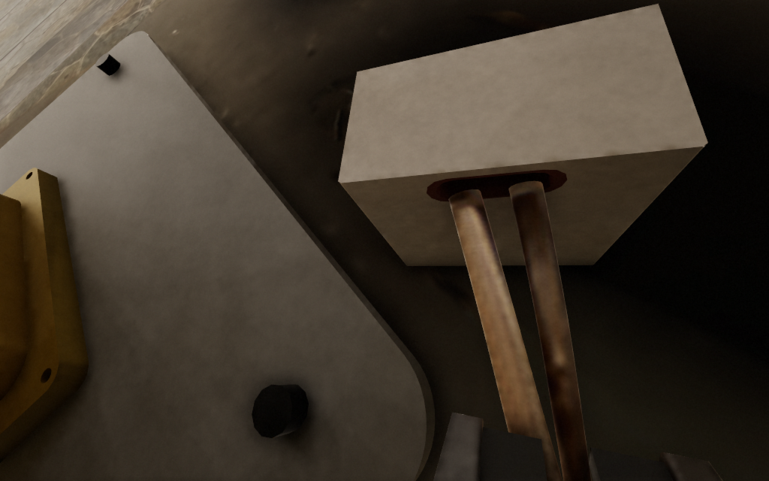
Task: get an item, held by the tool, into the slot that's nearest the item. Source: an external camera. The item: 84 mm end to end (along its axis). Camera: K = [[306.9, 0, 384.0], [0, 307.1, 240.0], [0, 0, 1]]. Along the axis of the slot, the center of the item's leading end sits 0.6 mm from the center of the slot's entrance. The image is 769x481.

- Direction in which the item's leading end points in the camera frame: [-0.01, -0.87, 0.50]
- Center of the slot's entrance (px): (491, 187)
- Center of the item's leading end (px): (492, 189)
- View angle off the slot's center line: 58.8°

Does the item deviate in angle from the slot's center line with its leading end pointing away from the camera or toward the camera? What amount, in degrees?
6.0° away
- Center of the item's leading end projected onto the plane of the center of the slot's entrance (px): (492, 187)
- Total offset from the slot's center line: 0.3 mm
